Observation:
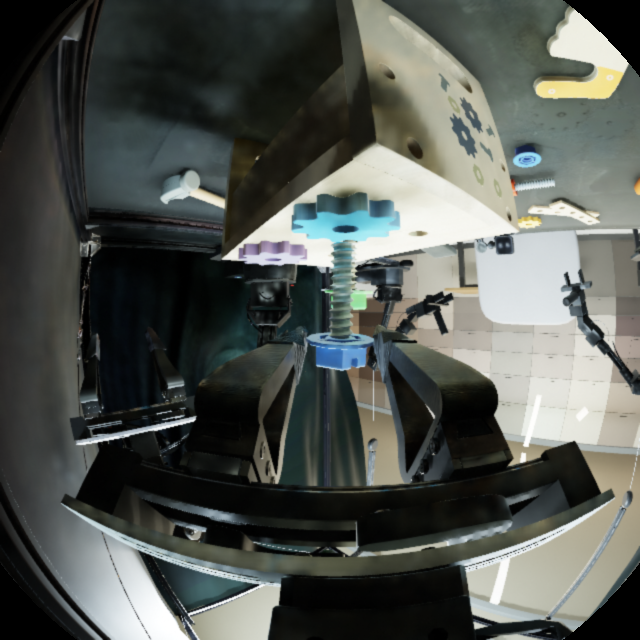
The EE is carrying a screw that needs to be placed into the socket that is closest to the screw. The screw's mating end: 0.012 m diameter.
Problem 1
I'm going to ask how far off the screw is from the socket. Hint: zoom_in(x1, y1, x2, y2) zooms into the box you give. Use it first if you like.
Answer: zoom_in(260, 210, 410, 360)
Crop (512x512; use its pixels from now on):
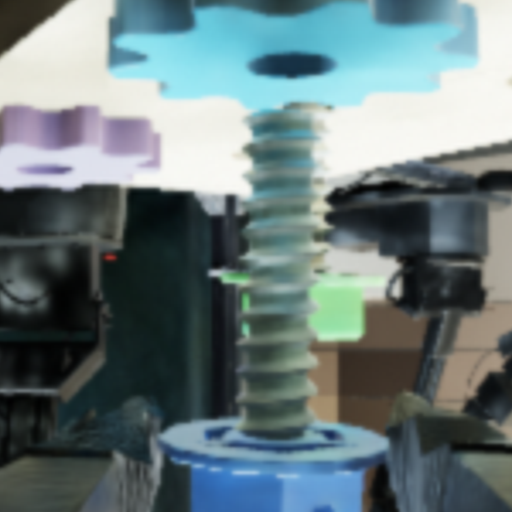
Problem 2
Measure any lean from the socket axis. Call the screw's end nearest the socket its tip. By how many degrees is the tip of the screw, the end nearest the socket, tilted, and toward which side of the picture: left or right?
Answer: 2° to the right
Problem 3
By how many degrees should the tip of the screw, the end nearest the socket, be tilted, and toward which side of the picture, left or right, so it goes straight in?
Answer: 2° to the left
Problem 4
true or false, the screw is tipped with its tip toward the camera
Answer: true
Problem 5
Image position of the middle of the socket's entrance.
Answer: (292, 66)
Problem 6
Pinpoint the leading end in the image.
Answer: (279, 112)
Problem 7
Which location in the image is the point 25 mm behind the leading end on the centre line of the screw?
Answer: (275, 286)
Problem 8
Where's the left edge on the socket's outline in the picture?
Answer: (246, 67)
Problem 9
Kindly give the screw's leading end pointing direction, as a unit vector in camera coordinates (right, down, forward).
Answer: [0.02, -0.99, -0.12]
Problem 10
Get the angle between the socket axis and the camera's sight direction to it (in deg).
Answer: 73
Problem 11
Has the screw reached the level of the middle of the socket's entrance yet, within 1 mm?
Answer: no
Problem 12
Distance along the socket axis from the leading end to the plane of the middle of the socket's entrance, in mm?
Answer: 7 mm
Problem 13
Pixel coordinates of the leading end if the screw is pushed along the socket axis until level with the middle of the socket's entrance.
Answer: (278, 66)
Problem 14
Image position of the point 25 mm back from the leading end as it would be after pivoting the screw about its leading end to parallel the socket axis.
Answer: (282, 286)
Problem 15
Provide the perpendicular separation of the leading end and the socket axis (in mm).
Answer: 2
